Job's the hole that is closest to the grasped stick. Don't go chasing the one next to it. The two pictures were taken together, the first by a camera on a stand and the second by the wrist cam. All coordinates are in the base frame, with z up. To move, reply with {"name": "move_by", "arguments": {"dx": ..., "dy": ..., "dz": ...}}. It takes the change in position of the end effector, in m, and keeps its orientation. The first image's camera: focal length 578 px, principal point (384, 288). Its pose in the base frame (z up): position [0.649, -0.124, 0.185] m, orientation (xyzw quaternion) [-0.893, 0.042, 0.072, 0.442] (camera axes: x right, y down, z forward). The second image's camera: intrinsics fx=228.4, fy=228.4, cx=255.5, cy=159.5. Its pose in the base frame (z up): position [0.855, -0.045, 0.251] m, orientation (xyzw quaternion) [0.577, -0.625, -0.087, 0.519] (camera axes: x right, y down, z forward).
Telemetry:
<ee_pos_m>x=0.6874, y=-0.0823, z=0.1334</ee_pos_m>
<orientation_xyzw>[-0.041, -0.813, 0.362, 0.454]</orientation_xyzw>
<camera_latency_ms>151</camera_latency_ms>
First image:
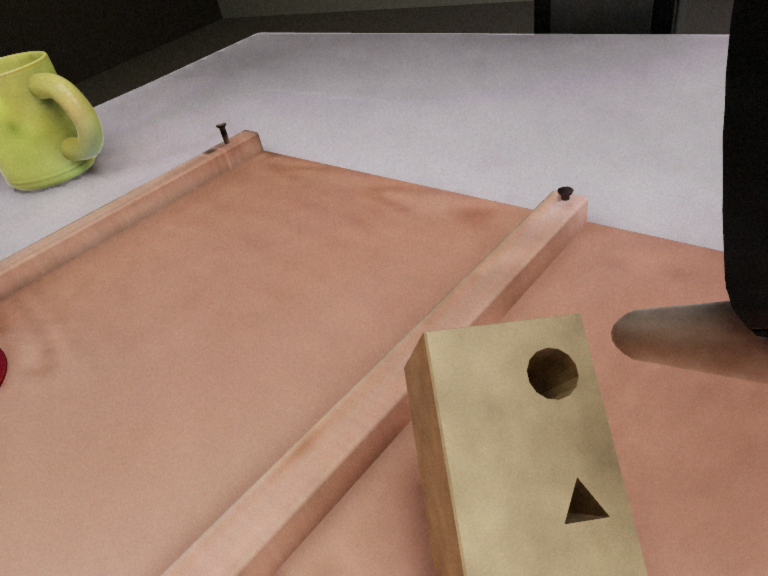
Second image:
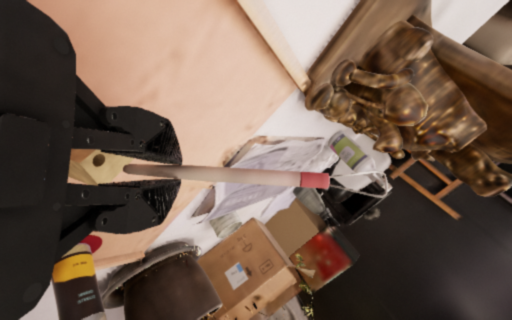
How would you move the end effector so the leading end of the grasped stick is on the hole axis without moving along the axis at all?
{"name": "move_by", "arguments": {"dx": -0.0025, "dy": -0.0009, "dz": 0.0000}}
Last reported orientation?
[-0.041, -0.813, 0.362, 0.454]
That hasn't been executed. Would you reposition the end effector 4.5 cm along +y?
{"name": "move_by", "arguments": {"dx": 0.0000, "dy": 0.0450, "dz": 0.0000}}
